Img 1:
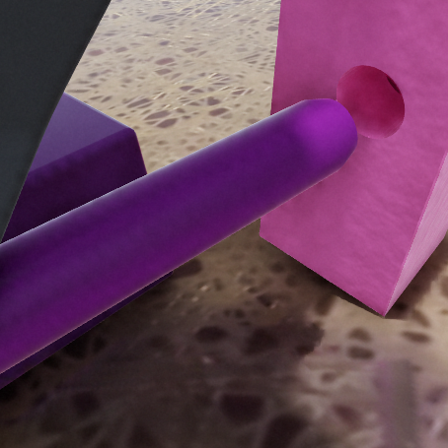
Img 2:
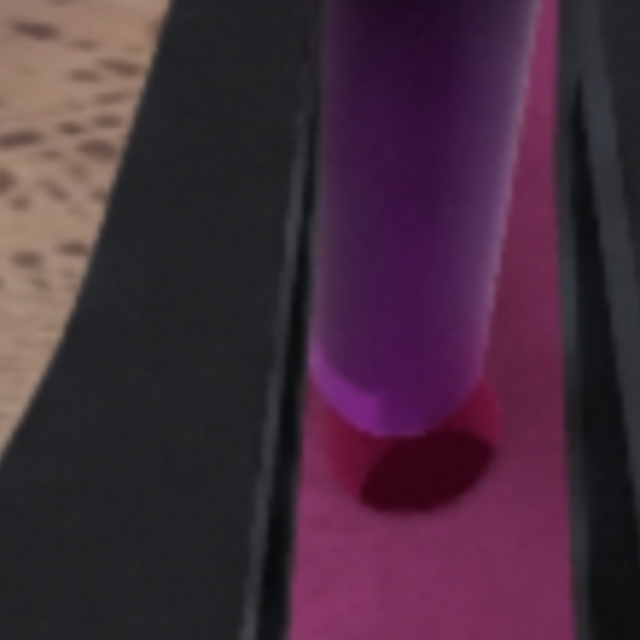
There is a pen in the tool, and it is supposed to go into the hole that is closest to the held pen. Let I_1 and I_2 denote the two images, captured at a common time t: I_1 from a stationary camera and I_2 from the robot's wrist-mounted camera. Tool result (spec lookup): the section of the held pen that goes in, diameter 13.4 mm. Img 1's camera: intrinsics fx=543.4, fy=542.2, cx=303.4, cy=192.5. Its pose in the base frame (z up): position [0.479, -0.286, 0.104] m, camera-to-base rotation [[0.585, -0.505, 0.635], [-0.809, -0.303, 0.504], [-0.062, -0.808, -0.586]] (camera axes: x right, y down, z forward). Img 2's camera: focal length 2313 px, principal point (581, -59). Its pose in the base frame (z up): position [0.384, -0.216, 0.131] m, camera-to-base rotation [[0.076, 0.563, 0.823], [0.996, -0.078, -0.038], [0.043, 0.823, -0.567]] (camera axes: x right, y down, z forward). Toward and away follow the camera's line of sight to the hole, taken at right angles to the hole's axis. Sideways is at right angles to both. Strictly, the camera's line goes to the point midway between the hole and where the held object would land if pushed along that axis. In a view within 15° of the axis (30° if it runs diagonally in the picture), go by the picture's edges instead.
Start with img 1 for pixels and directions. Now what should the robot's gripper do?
Swing the pen's back end 8° down in the image and 7° towards the camera, pivoting on its leading end. Then slide it straight in.
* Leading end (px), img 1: (334, 128)
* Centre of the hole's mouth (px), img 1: (369, 103)
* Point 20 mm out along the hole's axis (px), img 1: (307, 152)
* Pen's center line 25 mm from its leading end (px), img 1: (218, 190)
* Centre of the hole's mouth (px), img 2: (410, 426)
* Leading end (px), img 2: (394, 369)
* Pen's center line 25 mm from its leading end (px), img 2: (407, 220)
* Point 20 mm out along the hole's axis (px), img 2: (373, 320)
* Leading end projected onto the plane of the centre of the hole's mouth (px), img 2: (414, 427)
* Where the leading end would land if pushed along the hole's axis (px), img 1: (367, 102)
